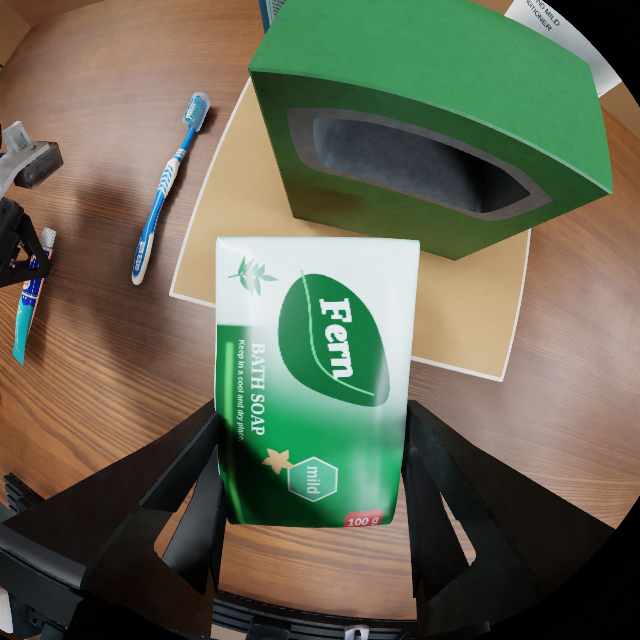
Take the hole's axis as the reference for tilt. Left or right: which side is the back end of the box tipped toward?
Right

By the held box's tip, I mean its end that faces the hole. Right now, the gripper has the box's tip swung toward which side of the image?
Left

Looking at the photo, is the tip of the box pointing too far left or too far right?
It's pointing too far left.

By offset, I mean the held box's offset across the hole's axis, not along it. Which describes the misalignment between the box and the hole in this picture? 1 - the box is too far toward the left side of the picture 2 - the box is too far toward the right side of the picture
1

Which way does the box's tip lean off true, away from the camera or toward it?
Toward

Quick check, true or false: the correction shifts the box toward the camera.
True

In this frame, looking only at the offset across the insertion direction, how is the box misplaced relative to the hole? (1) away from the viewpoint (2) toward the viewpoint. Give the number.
1

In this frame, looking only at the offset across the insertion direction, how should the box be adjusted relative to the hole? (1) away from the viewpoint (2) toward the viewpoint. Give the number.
2
